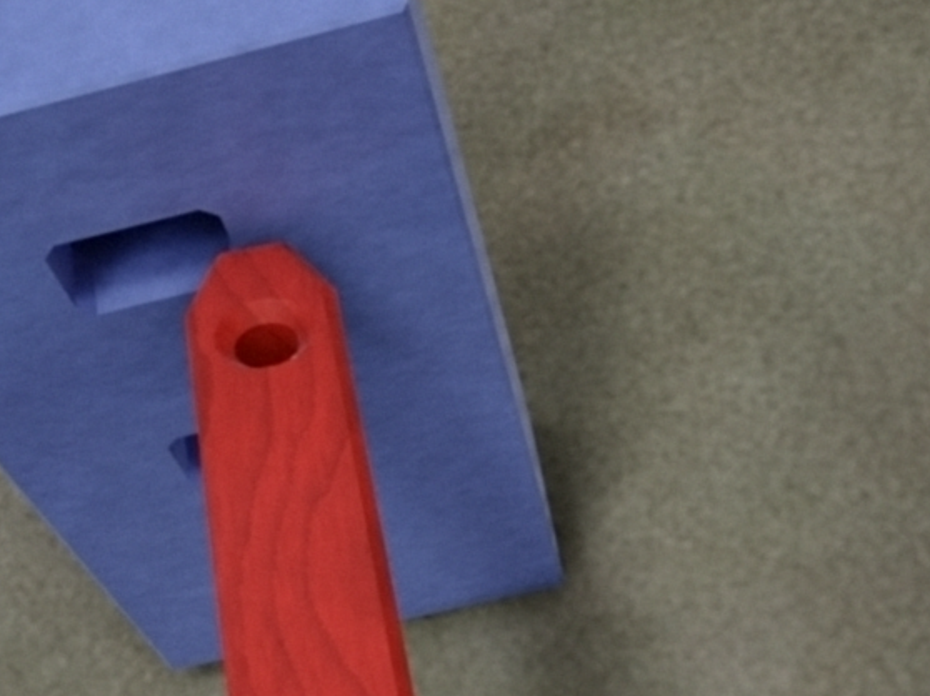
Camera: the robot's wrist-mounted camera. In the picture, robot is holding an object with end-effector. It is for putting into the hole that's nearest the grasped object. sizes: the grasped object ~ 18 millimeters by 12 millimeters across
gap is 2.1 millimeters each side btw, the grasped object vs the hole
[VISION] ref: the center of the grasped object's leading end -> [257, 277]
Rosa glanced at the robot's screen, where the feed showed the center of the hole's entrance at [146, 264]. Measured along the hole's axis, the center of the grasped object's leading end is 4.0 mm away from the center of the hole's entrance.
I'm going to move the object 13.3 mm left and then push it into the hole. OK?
No. Swing the object's tail end 16° away from the camera, pivoting on its leading end. Roll it 7° counterclockwise, as seen from its tail end. Then make that move, and guide it straight in.
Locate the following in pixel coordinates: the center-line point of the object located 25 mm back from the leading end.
[279, 417]
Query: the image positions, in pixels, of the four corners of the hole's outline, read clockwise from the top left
[38, 249], [214, 205], [249, 277], [82, 318]
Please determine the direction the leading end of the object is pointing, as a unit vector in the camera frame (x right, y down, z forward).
[-0.14, -0.75, 0.64]
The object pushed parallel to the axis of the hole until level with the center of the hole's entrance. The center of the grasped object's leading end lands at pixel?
[253, 250]
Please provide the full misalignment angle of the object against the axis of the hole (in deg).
16°
